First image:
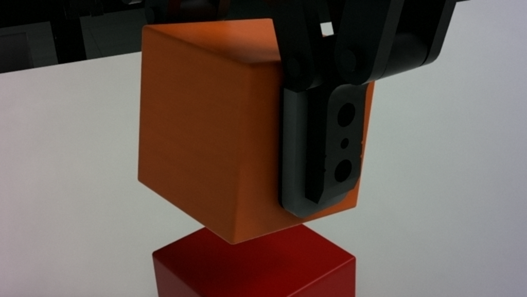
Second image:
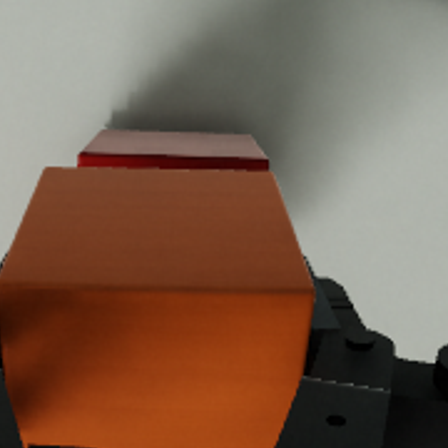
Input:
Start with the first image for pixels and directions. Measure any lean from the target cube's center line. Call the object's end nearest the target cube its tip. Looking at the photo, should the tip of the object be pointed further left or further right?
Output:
It should be pointed further right.
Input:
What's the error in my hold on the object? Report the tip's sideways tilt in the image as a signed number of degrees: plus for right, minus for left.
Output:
-8°
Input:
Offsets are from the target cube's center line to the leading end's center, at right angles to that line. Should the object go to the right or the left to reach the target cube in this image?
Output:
The right
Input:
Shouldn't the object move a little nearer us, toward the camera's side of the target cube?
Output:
No
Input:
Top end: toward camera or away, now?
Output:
away
